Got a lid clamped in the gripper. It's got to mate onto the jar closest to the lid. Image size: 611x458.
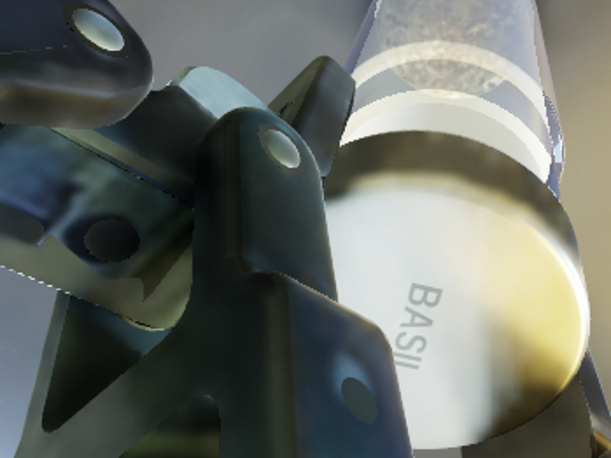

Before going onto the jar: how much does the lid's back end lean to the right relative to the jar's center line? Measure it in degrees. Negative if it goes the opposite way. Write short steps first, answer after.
Leading end at (422, 265)
10 mm back along its center line: (416, 312)
If it were straight, that would be at (416, 313)
The difference has a component of 0.2 px to the left
At about 7.58 px/mm, that's 0.2 / 7.58 = 0.0 mm
Its back end leans asin(0.0 / 10) = 0° that way
Answer: 0

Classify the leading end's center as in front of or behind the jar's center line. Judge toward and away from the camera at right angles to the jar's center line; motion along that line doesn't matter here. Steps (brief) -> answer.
Leading end at (422, 265), jar at (439, 164)
Gap along the axis ≈ 25.6 mm
Pushed straight on, it lands at (433, 174)
Its miss has a component of 10.4 px away from the viewer
Scale that way ≈ 4.91 px/mm
Offset = 10.4 / 4.91 = 2.1 mm
Answer: Behind
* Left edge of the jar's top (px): (317, 150)
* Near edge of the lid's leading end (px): (437, 128)
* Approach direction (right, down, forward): [0.05, -0.47, 0.88]
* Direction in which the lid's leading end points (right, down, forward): [0.05, -0.46, 0.89]
